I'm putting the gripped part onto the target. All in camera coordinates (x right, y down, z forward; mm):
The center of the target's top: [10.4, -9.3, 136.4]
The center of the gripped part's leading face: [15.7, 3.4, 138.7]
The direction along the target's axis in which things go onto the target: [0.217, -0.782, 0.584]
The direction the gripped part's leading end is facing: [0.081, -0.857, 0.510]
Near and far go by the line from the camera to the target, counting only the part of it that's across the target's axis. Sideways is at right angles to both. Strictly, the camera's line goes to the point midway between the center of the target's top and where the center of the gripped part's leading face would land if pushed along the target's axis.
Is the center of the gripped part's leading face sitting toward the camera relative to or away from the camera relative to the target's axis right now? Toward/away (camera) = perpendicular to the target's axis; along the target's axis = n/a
away
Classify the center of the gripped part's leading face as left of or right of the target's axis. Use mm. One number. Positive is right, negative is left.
7.5
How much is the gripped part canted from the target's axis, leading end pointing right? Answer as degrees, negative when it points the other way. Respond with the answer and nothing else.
-8
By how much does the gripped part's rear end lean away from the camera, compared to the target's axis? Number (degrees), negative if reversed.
6
